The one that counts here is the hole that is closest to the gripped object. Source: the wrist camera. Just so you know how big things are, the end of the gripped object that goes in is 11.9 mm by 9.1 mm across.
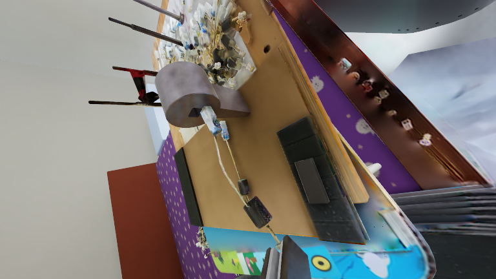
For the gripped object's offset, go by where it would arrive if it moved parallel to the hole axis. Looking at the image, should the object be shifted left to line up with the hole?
Yes

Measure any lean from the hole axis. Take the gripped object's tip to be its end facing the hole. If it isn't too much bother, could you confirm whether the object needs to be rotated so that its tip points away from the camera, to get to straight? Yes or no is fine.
Yes

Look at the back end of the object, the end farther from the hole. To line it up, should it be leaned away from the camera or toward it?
Toward it

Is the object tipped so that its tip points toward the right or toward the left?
Its tip points toward the left.

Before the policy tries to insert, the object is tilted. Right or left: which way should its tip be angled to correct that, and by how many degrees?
Right, 6 degrees

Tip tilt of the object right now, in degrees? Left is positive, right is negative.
+6°
